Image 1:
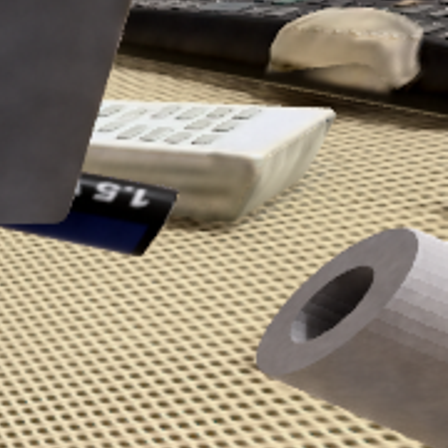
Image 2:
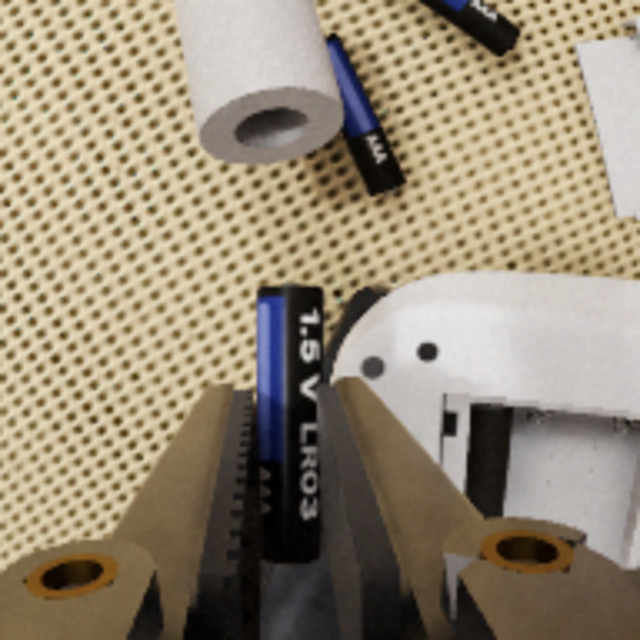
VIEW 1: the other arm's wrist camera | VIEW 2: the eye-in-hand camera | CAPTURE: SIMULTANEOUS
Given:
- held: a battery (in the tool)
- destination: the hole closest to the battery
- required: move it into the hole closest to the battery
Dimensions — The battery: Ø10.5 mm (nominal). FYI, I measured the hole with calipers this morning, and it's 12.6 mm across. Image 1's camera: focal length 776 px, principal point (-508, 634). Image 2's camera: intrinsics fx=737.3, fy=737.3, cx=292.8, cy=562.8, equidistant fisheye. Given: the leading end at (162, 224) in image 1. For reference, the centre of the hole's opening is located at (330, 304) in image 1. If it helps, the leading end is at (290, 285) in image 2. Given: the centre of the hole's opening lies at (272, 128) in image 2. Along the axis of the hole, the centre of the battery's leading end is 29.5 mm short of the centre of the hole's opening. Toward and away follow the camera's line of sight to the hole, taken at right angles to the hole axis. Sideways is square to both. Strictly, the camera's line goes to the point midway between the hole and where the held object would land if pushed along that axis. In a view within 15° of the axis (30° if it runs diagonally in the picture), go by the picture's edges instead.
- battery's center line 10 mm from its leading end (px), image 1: (96, 211)
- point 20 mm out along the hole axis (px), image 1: (215, 255)
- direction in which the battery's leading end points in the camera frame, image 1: [0.83, 0.42, -0.37]
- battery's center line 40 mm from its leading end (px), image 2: (290, 537)
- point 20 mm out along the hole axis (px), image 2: (293, 230)
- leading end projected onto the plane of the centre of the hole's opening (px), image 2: (258, 129)
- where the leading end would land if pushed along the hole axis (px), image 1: (330, 295)
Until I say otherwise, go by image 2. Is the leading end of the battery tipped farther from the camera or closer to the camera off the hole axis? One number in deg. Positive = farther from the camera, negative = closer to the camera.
-13
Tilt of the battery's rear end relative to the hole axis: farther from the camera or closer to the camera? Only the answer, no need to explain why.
farther
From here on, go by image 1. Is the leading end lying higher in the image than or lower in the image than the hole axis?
higher
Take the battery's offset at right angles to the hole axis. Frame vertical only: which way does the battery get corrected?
Toward the bottom
